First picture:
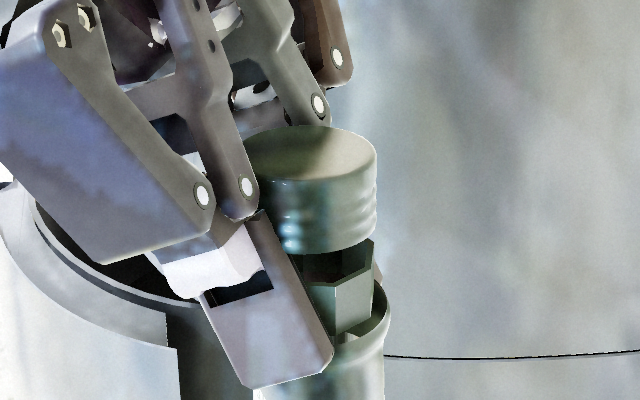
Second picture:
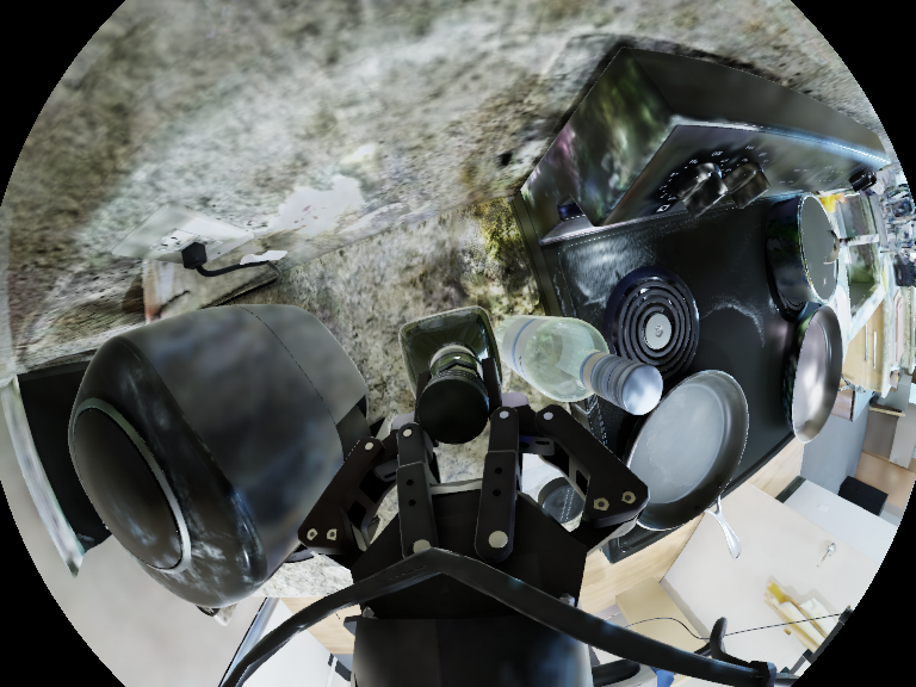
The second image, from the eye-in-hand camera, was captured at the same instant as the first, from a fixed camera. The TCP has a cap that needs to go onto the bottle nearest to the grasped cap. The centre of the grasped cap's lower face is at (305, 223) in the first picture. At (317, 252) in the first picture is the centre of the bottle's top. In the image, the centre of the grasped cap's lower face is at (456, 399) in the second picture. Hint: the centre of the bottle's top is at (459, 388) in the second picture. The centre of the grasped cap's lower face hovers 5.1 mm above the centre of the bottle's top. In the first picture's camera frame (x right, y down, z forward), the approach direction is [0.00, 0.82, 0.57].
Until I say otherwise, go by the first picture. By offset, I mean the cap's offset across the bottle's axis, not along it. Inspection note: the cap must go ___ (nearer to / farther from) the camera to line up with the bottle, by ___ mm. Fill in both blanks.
Nearer to, 3.9 mm
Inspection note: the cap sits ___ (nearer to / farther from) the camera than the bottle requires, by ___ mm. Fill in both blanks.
Farther from, 3.9 mm
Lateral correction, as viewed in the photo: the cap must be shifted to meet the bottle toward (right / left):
Right
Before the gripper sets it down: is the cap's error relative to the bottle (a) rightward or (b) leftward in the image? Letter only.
b
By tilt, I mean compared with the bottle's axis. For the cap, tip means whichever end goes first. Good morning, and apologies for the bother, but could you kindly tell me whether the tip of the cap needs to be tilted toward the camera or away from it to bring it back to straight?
Away
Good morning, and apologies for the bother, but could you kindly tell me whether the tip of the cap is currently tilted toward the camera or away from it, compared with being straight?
Toward
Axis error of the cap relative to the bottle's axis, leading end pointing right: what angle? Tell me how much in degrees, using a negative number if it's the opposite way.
0
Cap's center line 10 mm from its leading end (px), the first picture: (304, 181)
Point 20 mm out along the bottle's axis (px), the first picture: (317, 177)
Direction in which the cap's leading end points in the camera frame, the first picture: [0.01, 0.91, 0.42]
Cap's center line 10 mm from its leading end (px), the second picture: (453, 407)
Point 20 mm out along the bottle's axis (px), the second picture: (461, 398)
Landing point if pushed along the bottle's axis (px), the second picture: (455, 396)
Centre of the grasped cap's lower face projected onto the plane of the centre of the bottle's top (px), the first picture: (305, 242)
